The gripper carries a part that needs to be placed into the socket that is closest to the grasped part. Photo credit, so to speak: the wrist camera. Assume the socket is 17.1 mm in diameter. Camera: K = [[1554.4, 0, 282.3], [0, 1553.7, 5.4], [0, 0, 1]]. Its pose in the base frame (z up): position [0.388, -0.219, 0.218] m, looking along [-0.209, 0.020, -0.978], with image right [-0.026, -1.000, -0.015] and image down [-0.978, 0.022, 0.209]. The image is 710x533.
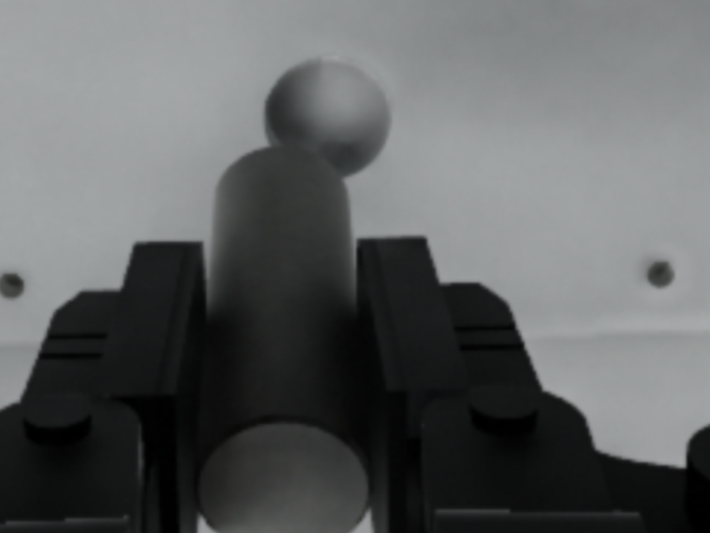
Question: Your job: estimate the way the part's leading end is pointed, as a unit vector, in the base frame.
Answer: [0.20, 0.01, -0.98]
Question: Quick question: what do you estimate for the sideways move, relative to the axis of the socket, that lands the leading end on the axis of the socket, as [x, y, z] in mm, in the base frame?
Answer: [1.8, -5.9, 0.0]
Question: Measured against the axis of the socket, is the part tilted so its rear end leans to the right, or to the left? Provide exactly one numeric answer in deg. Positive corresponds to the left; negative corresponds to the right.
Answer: -1.1
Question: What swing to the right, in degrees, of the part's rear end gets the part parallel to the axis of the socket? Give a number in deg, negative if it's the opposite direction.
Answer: -1.1
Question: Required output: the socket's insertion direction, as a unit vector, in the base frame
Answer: [0.00, 0.00, -1.00]
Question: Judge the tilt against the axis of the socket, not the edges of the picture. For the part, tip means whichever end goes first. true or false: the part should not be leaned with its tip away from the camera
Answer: false
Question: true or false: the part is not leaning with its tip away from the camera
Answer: true
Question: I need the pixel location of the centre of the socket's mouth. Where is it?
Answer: (327, 118)
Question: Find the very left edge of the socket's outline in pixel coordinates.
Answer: (264, 118)
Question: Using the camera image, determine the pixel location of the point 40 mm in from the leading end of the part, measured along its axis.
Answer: (282, 422)
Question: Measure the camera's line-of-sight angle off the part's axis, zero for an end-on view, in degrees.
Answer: 30.9°
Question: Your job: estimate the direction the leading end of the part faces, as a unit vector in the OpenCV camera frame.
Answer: [0.00, -0.40, 0.92]
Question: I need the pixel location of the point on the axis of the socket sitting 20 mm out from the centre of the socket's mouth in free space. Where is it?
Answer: (329, 164)
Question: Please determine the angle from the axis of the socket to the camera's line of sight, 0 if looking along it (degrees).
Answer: 16.2°
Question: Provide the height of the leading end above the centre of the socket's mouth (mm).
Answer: 29.2 mm
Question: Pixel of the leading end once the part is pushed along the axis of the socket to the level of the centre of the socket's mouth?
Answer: (284, 132)
